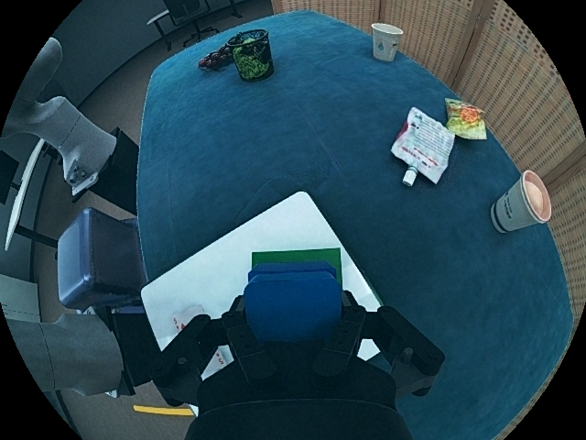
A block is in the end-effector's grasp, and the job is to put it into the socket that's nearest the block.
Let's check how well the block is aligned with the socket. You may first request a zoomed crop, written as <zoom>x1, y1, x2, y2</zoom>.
<zoom>240, 240, 390, 390</zoom>
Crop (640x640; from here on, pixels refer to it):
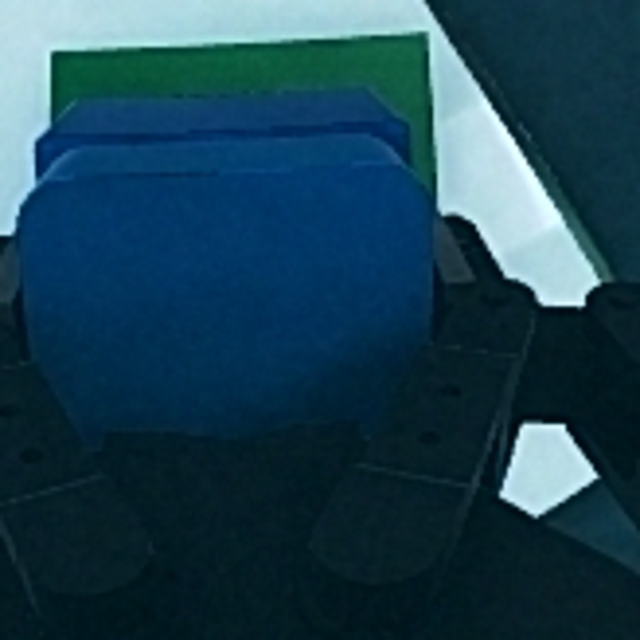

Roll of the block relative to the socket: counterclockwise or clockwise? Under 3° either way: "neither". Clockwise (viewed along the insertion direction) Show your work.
Across its leading end, its midline runs from [81, 243] to [377, 230]
Matched to the socket, that would run from [80, 242] to [377, 230]
So it's rolled about 0°
Answer: neither

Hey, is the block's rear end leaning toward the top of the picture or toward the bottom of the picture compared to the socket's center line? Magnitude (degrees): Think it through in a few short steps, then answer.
Leading end at [228, 239]
50 mm back along its center line: [230, 339]
If it were straight, that would be at [187, 248]
The difference has a component of 91.7 px toward the bottom of the picture
At about 6.23 px/mm, that's 91.7 / 6.23 = 14.7 mm
Its rear end leans asin(14.7 / 50) = 17° that way, so its leading end points toward the top of the picture
Answer: 17° down

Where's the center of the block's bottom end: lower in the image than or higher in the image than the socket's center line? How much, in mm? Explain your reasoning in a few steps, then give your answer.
Leading end at [228, 239], socket at [238, 236]
Gap along the axis ≈ 18.3 mm
Pushed straight in, it lands at [239, 237]
Its miss has a component of 1.1 px toward the bottom of the picture
Scale that way ≈ 4.28 px/mm
Offset = 1.1 / 4.28 = 0.3 mm
Answer: 0.3 mm lower

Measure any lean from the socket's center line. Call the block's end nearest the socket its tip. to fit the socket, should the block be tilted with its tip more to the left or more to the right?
right

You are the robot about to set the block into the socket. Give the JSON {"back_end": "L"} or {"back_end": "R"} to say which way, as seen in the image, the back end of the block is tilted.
{"back_end": "R"}

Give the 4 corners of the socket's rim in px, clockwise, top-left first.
[97, 98], [376, 86], [388, 373], [99, 374]

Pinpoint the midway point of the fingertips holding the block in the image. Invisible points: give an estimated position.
[228, 251]

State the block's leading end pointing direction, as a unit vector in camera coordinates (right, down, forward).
[0.00, 0.03, 1.00]

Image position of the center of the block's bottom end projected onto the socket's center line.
[227, 238]
